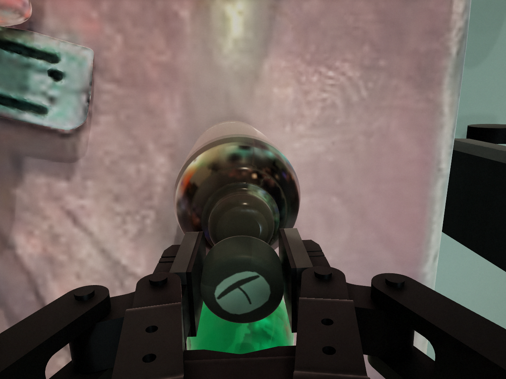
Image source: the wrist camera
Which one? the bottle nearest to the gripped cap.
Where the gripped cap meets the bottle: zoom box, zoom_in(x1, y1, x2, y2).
zoom_in(140, 160, 330, 350)
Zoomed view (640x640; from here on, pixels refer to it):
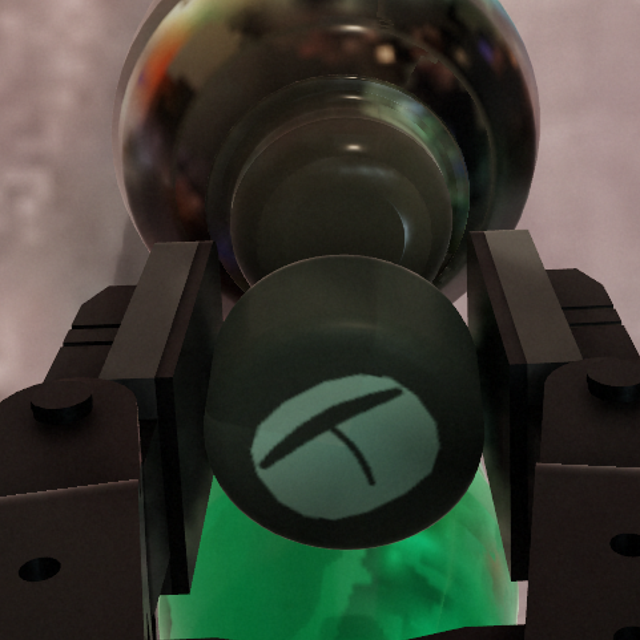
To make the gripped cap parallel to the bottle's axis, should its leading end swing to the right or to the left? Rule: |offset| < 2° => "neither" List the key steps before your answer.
Leading end at (345, 361)
10 mm back along its center line: (346, 416)
If it were straight, that would be at (353, 403)
The difference has a component of 8.6 px to the left
At about 9.53 px/mm, that's 8.6 / 9.53 = 0.9 mm
Its tail end leans asin(0.9 / 10) = 5° that way, so its leading end points to the right
Answer: Left
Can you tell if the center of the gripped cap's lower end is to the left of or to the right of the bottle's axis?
Left
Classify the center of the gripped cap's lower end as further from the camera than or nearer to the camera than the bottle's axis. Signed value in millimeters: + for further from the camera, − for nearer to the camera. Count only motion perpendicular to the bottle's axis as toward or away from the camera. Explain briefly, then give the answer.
Leading end at (345, 361), bottle at (345, 242)
Gap along the axis ≈ 5.0 mm
Pushed straight on, it lands at (342, 342)
Its miss has a component of 97.9 px further from the camera
Scale that way ≈ 8.09 px/mm
Offset = 97.9 / 8.09 = 12.1 mm
Answer: 12.1
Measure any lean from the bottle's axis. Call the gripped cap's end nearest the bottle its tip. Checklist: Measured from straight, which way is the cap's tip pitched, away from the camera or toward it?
The tip is pitched 8° toward the camera.
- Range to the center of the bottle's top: 15.2 cm
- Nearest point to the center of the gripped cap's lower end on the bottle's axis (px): (348, 258)
